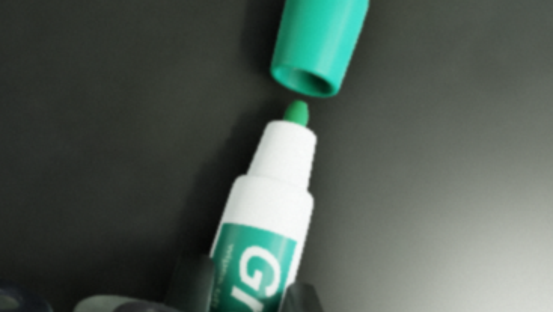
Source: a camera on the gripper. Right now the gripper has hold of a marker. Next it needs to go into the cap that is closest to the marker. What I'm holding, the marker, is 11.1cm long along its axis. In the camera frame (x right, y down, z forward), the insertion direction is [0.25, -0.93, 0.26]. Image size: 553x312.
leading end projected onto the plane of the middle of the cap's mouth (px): (305, 86)
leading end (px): (300, 102)
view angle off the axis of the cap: 70°
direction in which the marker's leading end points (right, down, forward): [0.22, -0.91, 0.34]

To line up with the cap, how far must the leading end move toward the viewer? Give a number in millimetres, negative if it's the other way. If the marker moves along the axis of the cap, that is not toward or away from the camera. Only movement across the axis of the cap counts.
2

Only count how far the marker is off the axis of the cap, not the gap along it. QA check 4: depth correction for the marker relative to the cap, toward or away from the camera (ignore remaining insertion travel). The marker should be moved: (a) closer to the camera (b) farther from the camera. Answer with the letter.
a

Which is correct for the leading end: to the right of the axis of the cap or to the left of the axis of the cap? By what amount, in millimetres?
0 mm
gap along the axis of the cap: 4 mm

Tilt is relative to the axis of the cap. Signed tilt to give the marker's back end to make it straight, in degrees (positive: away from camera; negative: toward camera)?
+5°
